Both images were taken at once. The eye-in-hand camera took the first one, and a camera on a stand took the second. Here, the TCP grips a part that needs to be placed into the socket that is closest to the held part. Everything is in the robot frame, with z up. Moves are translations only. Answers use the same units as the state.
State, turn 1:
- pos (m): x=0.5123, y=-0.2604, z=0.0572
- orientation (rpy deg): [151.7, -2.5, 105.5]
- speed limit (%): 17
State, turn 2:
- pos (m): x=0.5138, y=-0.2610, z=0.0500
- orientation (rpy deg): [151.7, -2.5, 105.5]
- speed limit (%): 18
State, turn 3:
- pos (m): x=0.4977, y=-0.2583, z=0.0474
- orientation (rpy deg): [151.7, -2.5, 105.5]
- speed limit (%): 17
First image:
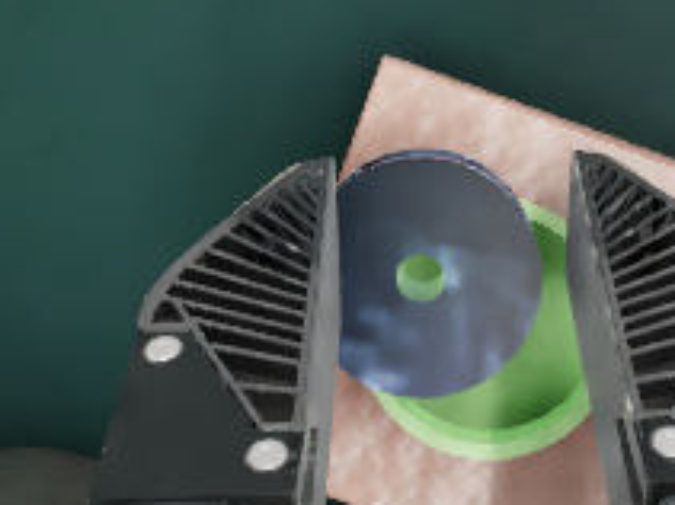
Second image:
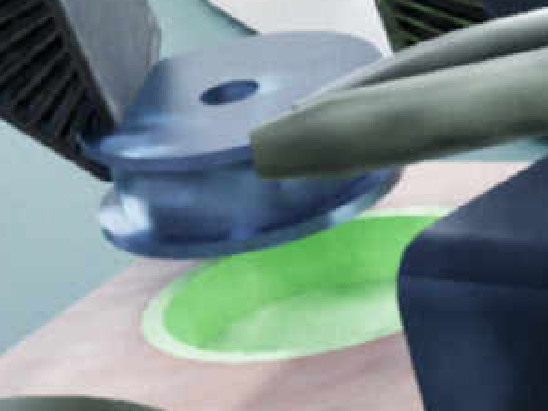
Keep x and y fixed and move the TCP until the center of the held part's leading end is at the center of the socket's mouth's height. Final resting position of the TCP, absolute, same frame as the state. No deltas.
x=0.4977, y=-0.2583, z=0.0390
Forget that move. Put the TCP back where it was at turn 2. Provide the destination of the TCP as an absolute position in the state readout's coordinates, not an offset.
x=0.5138, y=-0.2610, z=0.0500
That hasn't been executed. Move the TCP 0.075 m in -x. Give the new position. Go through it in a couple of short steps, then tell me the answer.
Now at x=0.4977, y=-0.2583, z=0.0474
Move by x=-0.0750, y=0.0000, z=0.0000
x: 0.4977 - 0.0750 = 0.4227
y: -0.2583 + 0.0000 = -0.2583
z: 0.0474 + 0.0000 = 0.0474
Answer: x=0.4227, y=-0.2583, z=0.0474
